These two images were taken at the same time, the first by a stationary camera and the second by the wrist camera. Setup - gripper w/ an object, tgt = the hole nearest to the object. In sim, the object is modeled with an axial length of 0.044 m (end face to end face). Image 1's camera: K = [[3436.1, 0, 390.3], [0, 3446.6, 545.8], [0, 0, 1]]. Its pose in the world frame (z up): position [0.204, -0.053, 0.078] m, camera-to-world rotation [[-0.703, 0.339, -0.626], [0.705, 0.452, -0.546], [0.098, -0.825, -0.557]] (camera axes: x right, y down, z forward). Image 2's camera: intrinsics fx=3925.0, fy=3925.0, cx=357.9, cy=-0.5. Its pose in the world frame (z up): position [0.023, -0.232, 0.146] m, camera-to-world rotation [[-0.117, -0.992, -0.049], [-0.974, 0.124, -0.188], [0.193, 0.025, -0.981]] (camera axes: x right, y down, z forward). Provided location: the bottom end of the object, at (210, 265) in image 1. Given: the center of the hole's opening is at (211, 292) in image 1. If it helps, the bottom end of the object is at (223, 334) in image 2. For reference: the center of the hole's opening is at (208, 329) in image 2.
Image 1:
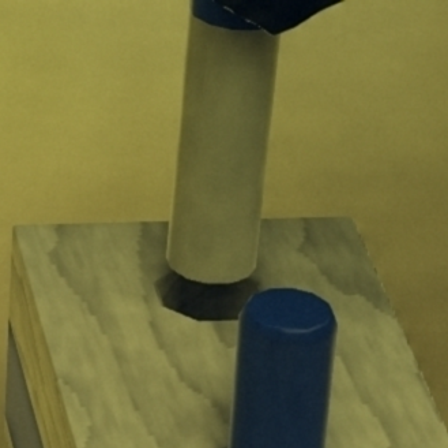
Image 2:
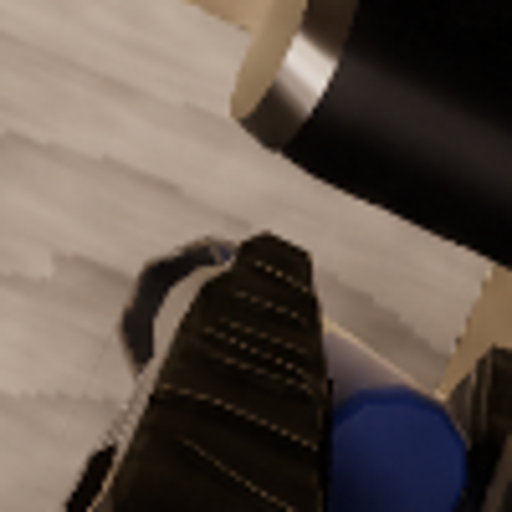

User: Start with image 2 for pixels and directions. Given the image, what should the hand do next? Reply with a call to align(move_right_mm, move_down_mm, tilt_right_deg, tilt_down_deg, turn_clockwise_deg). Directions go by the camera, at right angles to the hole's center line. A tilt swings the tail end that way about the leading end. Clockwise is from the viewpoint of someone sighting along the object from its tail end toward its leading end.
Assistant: align(-0.4, 0.0, -2, -3, 0)

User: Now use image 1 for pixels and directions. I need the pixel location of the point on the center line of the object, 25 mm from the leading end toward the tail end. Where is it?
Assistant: (233, 31)

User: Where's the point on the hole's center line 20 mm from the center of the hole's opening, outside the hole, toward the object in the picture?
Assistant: (225, 113)

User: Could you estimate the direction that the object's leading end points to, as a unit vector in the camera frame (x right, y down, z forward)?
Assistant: [-0.12, 0.86, 0.50]

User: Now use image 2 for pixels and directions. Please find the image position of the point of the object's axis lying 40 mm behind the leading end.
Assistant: (373, 458)

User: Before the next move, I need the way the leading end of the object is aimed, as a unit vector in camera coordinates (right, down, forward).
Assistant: [-0.23, -0.08, 0.97]

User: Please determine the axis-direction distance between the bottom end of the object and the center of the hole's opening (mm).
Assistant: 2.9 mm

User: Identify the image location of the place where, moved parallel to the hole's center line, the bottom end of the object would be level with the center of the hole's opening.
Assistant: (215, 329)

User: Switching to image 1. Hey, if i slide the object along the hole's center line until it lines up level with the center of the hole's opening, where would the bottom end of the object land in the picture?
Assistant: (208, 290)
